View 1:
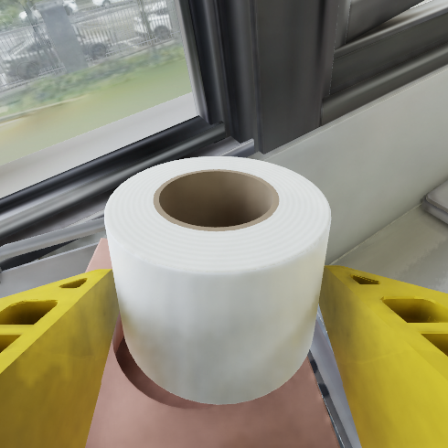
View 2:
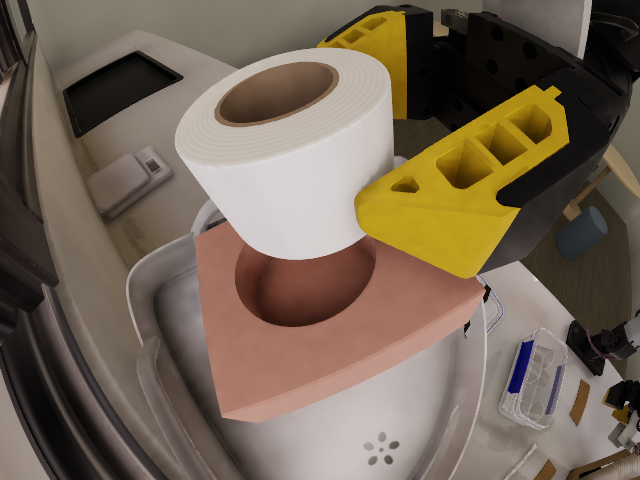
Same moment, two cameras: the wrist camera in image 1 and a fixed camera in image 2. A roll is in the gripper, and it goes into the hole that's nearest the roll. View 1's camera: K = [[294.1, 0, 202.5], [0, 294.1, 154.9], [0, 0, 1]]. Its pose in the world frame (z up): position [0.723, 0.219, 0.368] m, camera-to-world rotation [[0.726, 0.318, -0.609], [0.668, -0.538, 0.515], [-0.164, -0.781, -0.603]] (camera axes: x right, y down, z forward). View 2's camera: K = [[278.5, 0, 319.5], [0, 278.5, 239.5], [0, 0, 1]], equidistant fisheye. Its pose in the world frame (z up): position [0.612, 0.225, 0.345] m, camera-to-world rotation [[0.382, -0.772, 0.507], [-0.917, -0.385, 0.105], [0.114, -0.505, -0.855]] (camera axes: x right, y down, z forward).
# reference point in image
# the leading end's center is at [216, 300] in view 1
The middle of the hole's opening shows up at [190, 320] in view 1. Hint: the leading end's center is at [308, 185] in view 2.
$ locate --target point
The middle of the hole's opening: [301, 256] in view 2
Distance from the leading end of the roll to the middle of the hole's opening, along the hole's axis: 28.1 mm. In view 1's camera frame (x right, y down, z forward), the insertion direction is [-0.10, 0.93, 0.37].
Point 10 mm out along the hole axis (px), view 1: [192, 303]
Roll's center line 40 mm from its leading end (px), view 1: [215, 200]
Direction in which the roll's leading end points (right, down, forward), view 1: [0.03, 0.93, 0.36]
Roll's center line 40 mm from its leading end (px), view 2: [276, 94]
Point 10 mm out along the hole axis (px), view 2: [294, 242]
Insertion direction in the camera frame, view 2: [0.24, 0.61, 0.75]
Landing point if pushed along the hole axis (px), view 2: [325, 232]
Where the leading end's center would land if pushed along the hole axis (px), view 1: [208, 354]
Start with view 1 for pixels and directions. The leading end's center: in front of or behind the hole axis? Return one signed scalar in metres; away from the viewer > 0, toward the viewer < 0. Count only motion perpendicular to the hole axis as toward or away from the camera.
-0.0133
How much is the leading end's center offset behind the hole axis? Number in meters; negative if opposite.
-0.0133
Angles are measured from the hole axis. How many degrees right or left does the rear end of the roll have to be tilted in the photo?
7.1° right.
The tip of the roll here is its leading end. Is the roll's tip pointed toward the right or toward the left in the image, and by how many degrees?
Toward the right, 7.1°
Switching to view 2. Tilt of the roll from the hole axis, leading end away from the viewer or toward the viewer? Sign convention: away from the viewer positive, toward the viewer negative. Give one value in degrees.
7.1
